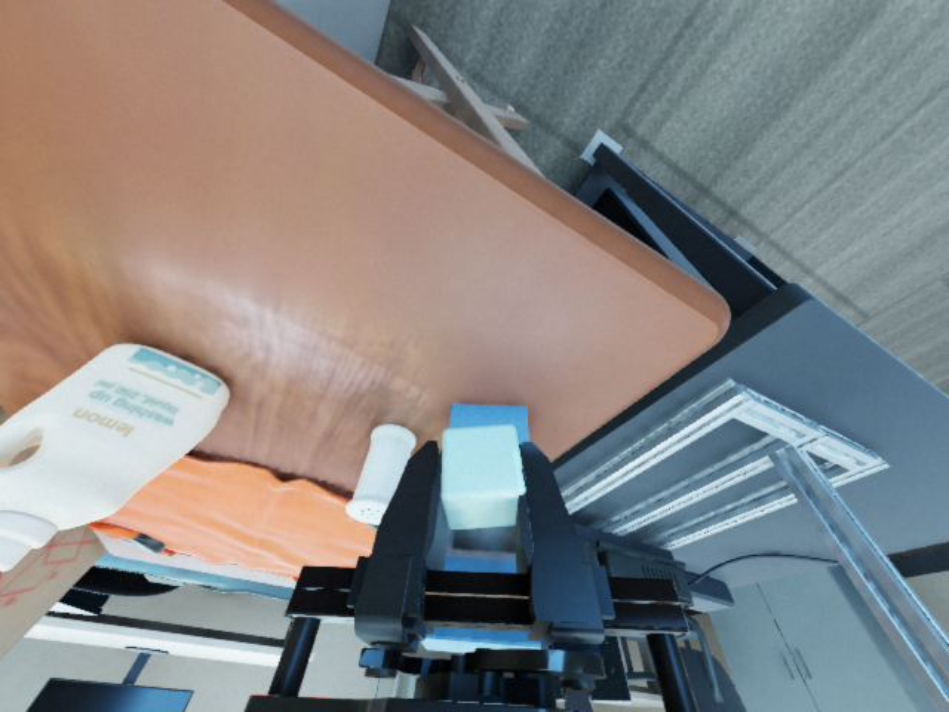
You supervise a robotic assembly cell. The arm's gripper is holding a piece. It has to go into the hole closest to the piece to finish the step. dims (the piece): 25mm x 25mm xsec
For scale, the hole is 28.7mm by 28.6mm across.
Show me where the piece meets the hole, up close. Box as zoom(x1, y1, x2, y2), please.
zoom(350, 400, 570, 620)
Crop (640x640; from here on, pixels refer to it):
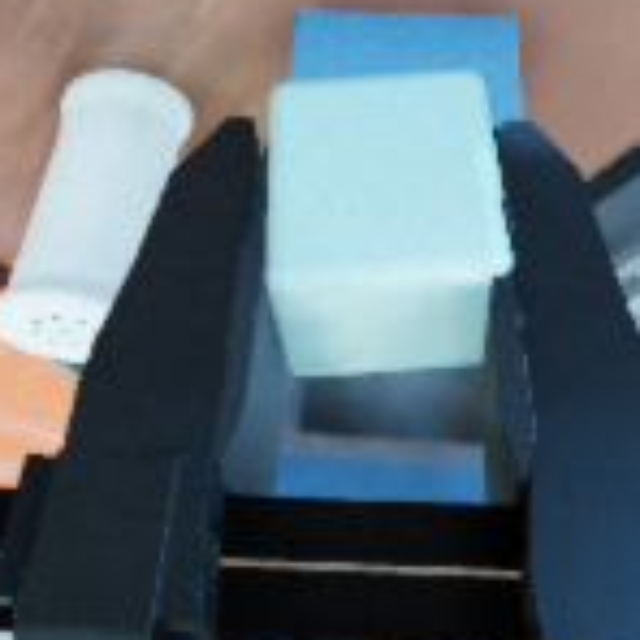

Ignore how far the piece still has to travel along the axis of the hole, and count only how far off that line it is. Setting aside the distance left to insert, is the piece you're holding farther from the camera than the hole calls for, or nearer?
Nearer

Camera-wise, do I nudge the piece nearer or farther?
farther

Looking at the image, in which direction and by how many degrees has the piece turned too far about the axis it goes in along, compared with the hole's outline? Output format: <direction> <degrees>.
counterclockwise 7

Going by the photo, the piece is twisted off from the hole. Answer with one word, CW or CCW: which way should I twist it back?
CW

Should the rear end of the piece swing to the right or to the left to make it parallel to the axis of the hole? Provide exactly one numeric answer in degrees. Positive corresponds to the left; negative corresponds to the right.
-1

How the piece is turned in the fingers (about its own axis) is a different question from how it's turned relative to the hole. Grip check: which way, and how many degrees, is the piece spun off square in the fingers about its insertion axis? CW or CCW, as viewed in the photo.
CCW 5°
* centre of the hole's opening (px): [394, 332]
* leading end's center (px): [388, 269]
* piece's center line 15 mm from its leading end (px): [385, 210]
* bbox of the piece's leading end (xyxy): [289, 171, 503, 382]
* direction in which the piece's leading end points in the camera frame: [0.04, 0.73, 0.68]
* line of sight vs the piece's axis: 24°
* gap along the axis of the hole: 29.7 mm
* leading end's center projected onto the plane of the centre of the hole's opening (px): [391, 364]
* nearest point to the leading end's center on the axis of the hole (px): [392, 234]
